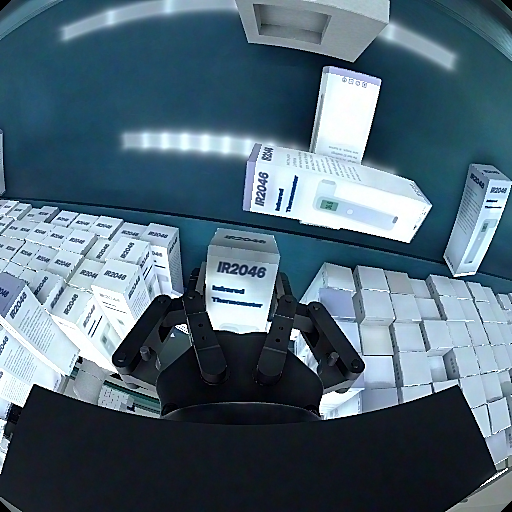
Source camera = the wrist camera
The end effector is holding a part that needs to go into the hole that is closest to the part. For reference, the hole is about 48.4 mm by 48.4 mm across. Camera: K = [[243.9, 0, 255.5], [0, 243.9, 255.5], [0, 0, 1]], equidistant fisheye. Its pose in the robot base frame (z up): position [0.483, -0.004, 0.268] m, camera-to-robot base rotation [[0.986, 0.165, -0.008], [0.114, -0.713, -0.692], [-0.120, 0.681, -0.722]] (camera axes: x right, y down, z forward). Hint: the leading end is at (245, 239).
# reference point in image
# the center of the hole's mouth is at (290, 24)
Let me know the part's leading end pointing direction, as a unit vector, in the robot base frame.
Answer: [0.00, 0.92, -0.40]
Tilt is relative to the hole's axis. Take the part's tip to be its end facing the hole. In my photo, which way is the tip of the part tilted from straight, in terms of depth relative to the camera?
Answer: Away from the camera
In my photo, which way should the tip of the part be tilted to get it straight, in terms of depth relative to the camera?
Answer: Toward the camera
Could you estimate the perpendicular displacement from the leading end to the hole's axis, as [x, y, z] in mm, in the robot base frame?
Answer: [5.7, -0.3, -0.6]
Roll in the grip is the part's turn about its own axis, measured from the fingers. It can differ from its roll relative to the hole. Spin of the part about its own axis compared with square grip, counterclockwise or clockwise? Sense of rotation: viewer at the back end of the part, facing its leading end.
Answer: Counterclockwise
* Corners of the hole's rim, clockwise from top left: (252, 3), (332, 15), (320, 44), (258, 34)
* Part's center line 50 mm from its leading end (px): (237, 297)
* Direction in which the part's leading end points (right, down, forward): [0.15, -0.93, -0.34]
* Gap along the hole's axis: 16.32 cm
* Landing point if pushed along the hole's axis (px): (282, 23)
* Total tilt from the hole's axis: 4°
